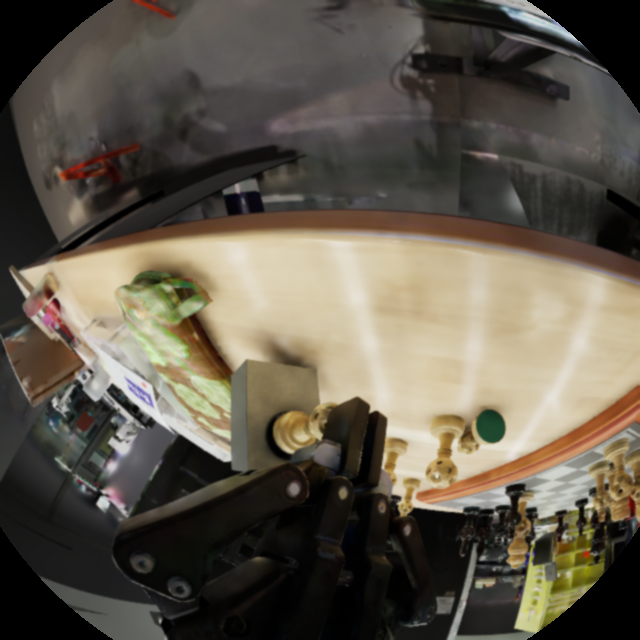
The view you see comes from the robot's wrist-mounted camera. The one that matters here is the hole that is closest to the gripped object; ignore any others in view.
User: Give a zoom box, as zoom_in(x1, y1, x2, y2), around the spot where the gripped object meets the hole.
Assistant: zoom_in(230, 380, 330, 480)
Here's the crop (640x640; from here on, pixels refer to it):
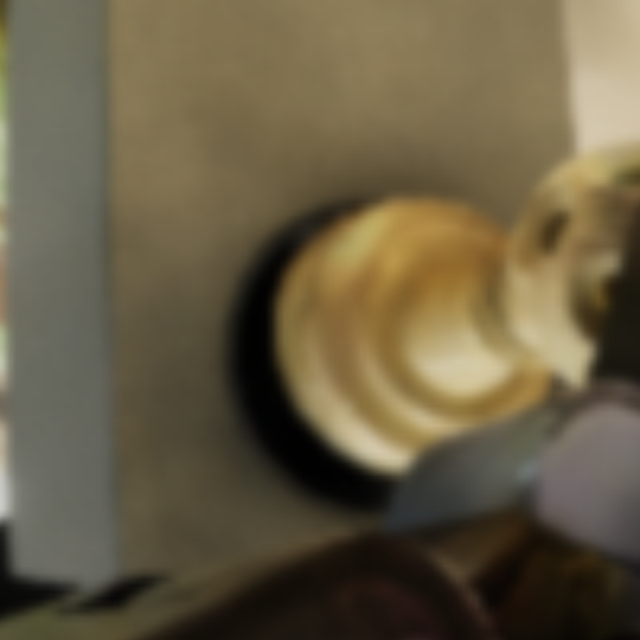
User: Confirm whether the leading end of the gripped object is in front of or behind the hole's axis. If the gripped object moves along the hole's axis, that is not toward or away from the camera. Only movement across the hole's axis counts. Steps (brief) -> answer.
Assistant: Leading end at [401, 340], hole at [380, 362]
Gap along the axis ≈ 2.5 mm
Pushed straight in, it lands at [390, 343]
Its miss has a component of 14.2 px away from the viewer
Scale that way ≈ 8.45 px/mm
Offset = 14.2 / 8.45 = 1.7 mm
Answer: Behind
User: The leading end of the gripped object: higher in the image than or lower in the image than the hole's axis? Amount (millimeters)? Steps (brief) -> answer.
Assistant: Leading end at [401, 340], hole at [380, 362]
Gap along the axis ≈ 2.5 mm
Pushed straight in, it lands at [390, 343]
Its miss has a component of 16.5 px toward the top of the picture
Scale that way ≈ 9.34 px/mm
Offset = 16.5 / 9.34 = 1.8 mm
Answer: Higher, 1.8 mm
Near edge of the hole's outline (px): [239, 392]
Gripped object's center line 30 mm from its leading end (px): [561, 296]
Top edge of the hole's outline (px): [343, 214]
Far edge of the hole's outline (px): [510, 330]
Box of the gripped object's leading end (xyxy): [274, 207, 519, 475]
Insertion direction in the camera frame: [-0.54, 0.46, 0.70]
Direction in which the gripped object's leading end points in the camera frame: [-0.56, 0.47, 0.68]
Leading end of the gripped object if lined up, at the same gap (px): [391, 359]
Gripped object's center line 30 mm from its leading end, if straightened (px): [555, 301]
